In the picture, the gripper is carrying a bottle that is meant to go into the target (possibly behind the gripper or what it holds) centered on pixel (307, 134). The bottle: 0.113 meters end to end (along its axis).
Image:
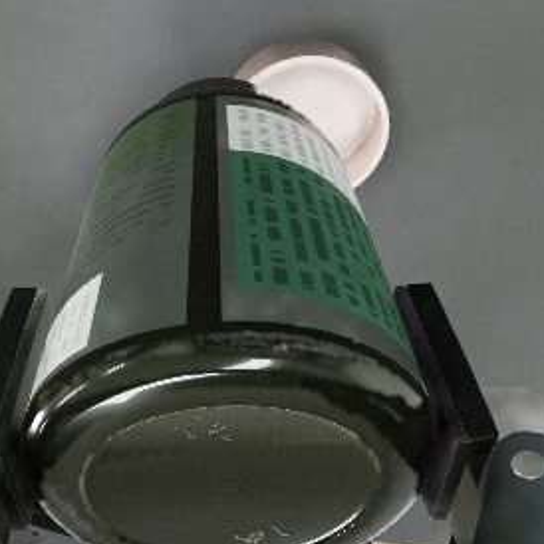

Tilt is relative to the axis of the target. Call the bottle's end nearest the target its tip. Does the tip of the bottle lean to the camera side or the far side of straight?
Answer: It leans to the far side, by 2°.
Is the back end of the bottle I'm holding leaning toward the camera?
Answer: Yes.
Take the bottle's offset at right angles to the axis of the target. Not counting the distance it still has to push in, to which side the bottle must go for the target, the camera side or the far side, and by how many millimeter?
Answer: To the far side, 7.9 mm.
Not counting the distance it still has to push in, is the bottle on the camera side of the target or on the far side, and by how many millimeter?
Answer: On the camera side, 7.9 mm.
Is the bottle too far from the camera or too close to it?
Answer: Too close to the camera, by 7.9 mm.
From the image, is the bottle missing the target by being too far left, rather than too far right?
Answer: Yes
